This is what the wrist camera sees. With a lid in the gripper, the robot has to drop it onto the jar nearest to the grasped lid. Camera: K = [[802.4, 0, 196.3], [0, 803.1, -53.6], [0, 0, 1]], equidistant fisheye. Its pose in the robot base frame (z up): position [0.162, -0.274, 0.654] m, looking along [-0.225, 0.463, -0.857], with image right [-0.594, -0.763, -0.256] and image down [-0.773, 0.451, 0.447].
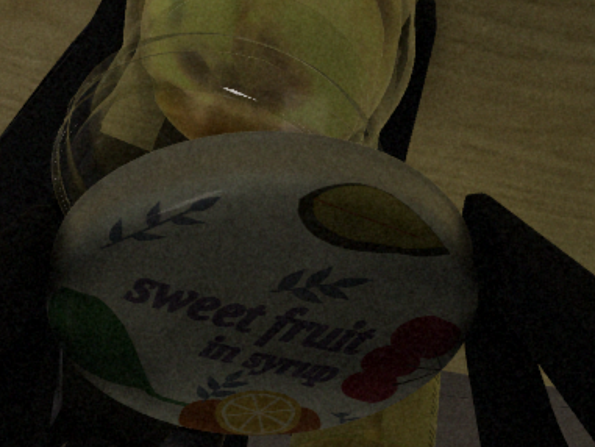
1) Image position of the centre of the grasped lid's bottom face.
[262, 288]
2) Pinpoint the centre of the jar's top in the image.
[205, 216]
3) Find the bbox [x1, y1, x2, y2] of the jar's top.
[50, 80, 376, 319]
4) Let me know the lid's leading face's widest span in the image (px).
420
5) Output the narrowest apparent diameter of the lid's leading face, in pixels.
268
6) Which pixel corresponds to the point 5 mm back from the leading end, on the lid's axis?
[262, 316]
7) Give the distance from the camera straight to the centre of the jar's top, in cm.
13.0 cm
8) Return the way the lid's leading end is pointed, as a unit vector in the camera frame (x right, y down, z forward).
[0.05, -0.44, 0.90]
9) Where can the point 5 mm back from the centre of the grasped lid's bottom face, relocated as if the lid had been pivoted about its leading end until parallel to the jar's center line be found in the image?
[254, 316]
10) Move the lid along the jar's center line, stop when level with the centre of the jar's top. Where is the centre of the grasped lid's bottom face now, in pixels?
[281, 215]
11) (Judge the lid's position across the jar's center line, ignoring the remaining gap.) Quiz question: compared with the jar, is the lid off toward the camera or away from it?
Toward it
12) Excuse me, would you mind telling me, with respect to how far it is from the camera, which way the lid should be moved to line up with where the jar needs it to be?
Farther from the camera
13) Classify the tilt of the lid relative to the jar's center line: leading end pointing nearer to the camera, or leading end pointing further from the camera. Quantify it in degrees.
3° further
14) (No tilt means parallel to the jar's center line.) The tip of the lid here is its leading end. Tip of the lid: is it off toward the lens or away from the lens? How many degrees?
Away from the lens, 3°
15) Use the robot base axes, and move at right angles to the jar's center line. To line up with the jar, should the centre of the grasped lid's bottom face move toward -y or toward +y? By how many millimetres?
11.4 mm +y
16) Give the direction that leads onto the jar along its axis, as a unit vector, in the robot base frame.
[0.00, 0.00, -1.00]
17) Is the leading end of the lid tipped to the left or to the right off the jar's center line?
left
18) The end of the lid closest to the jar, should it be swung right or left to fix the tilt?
It should be swung right.
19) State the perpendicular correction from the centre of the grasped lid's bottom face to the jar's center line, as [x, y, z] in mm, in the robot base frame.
[4.8, 11.4, 0.0]
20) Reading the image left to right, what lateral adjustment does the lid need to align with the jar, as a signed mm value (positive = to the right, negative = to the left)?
-11.3 mm
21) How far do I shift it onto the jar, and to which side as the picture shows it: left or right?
11.3 mm to the left
